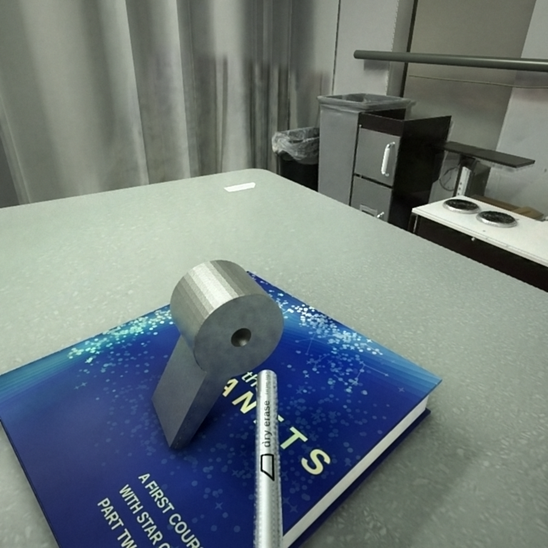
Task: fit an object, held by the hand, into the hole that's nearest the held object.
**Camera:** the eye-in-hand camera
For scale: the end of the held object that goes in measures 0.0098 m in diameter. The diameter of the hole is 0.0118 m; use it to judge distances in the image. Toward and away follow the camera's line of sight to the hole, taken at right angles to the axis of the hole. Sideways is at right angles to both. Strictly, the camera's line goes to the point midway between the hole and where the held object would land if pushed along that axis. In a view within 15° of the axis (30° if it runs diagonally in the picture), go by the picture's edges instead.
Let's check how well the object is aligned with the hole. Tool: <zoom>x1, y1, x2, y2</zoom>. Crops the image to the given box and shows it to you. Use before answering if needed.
<zoom>210, 300, 350, 440</zoom>
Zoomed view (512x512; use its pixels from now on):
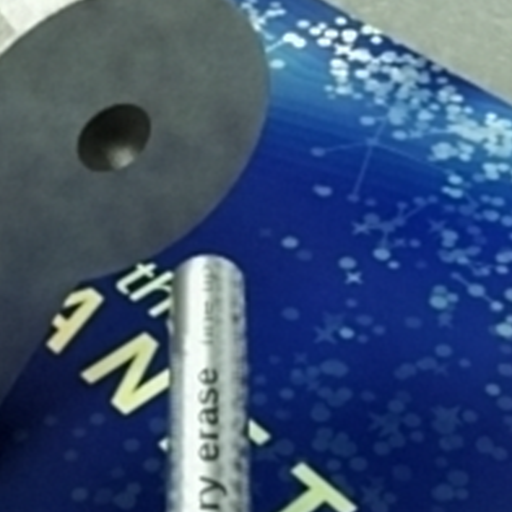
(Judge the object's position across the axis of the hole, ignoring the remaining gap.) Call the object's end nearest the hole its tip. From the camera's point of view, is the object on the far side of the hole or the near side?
The far side
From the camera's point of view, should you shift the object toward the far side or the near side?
The near side
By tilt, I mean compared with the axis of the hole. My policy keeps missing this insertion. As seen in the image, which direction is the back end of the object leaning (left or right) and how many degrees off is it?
Left, 24.1 degrees
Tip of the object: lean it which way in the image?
Left
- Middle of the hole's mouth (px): (114, 137)
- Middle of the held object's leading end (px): (207, 279)
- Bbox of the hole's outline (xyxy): [76, 103, 150, 172]
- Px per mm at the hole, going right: 7.0
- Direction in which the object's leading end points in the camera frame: [-0.02, -0.50, 0.87]
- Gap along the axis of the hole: 27.5 mm
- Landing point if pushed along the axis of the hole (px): (121, 163)
